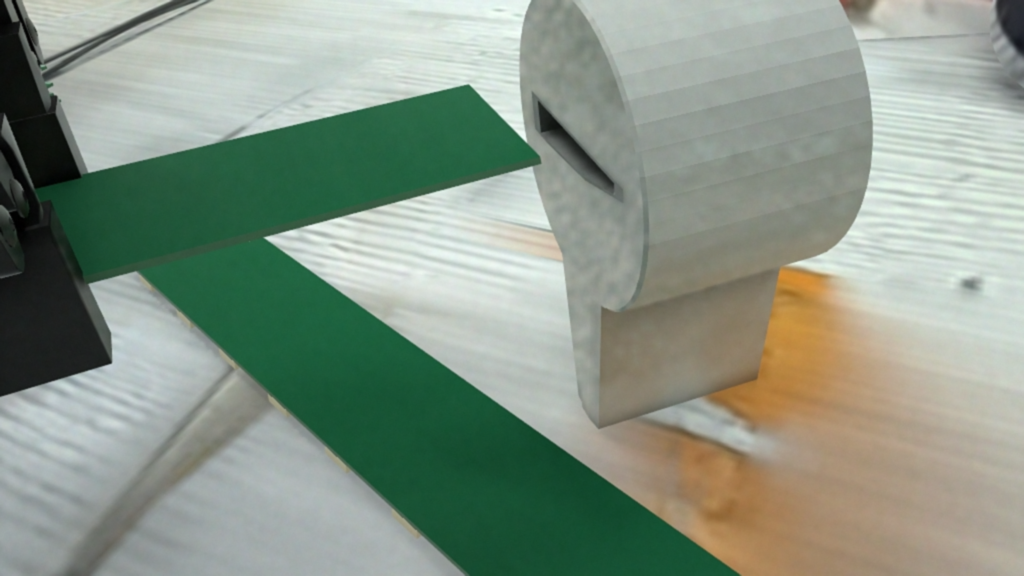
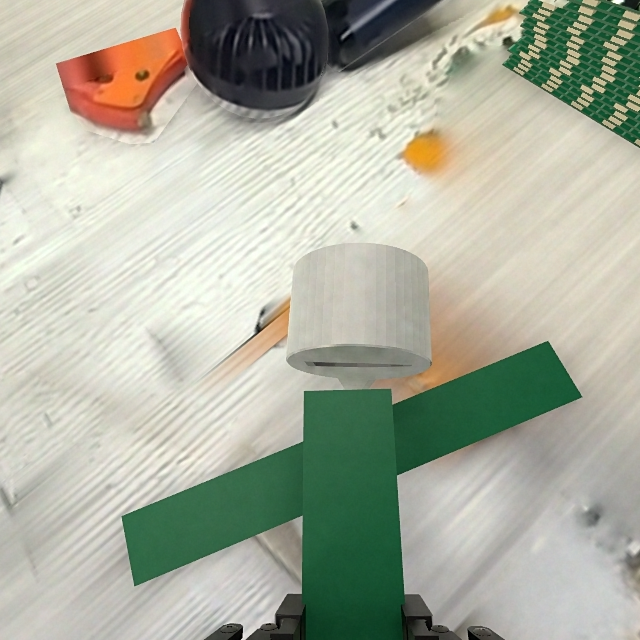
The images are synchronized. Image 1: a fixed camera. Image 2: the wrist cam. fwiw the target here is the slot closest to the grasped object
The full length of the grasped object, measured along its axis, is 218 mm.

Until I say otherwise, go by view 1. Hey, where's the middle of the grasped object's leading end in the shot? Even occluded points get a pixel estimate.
[503, 126]
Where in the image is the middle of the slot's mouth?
[573, 154]
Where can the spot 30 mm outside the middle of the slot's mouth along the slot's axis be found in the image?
[396, 197]
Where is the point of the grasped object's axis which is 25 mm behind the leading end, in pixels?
[353, 163]
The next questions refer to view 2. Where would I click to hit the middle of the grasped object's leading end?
[347, 389]
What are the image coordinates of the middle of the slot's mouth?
[357, 365]
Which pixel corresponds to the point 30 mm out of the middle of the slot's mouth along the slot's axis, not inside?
[355, 449]
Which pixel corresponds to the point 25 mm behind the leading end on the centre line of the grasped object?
[349, 464]
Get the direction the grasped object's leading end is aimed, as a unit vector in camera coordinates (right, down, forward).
[0.00, -0.94, 0.34]
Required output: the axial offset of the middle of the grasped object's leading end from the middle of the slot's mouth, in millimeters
10.4
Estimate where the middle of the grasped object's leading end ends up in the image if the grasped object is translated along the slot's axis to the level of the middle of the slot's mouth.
[348, 361]
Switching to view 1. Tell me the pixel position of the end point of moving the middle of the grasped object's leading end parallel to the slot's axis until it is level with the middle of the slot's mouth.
[563, 112]
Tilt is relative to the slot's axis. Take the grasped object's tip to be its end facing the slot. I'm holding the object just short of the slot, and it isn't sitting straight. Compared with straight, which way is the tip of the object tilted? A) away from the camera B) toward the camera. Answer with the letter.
A
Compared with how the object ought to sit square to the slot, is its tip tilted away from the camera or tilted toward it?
Away from the camera
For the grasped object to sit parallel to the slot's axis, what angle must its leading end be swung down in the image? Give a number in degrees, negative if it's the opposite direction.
1
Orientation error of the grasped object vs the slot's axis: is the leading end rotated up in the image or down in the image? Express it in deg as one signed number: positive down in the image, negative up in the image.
-1
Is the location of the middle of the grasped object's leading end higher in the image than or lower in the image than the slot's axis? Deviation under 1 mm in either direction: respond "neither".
Higher
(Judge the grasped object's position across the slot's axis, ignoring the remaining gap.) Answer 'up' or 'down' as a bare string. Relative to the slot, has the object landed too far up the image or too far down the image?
up
